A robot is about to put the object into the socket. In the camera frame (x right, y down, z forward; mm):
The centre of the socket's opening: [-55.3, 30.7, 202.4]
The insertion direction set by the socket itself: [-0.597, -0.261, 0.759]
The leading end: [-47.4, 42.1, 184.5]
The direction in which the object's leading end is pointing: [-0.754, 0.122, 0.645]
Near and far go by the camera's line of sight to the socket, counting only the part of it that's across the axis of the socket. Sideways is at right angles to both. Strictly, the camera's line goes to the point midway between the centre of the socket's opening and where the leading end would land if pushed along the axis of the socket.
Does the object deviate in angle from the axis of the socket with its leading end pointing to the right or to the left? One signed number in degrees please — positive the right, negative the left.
-23

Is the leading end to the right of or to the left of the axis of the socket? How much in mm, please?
Left, 7.7 mm

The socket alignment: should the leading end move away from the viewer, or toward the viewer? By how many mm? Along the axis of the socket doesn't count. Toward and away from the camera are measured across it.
Toward, 1.0 mm

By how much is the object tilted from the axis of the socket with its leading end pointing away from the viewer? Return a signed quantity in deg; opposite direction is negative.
+8
